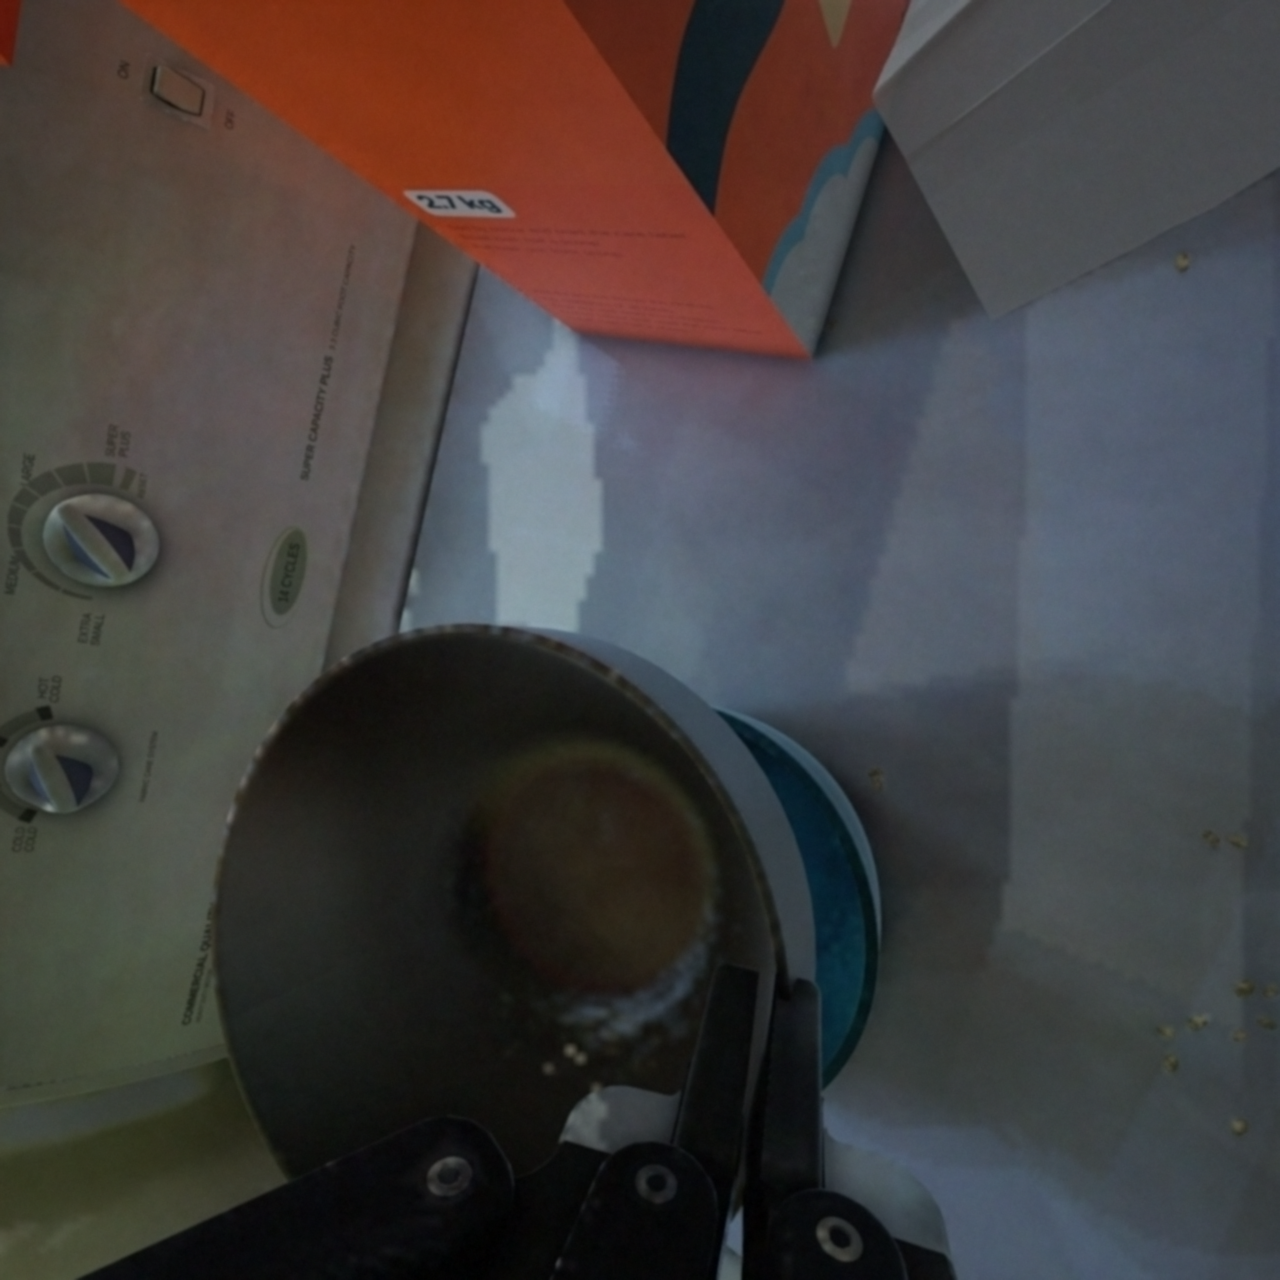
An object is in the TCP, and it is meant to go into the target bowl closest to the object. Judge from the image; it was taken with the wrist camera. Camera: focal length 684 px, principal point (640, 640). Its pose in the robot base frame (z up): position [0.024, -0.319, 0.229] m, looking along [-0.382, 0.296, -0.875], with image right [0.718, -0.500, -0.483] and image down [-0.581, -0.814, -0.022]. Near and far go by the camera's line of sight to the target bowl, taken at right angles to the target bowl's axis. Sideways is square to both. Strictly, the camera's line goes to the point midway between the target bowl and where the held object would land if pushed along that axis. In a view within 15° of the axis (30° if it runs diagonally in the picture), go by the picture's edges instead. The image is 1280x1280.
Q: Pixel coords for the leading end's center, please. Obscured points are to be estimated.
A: (595, 868)

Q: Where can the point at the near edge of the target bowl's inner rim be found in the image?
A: (825, 813)

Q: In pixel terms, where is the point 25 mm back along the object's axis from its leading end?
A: (548, 897)

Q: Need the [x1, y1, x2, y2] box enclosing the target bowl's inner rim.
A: [507, 709, 863, 1117]

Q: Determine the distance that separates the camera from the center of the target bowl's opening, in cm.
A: 20.7 cm

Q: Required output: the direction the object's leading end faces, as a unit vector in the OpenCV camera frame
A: [0.35, 0.06, 0.93]

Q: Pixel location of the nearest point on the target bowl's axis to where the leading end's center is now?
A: (615, 939)

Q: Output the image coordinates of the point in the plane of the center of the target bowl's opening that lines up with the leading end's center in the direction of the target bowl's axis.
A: (642, 844)

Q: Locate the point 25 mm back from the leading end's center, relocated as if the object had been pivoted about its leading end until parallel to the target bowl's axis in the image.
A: (534, 898)

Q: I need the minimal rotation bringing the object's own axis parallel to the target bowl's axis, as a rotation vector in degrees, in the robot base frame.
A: [-3, -8, 0]

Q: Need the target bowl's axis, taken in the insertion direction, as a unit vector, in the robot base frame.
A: [0.00, 0.00, -1.00]

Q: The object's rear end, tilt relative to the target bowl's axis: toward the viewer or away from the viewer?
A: Toward

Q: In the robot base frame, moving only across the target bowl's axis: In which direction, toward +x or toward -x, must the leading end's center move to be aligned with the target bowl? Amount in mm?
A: 5 mm -x
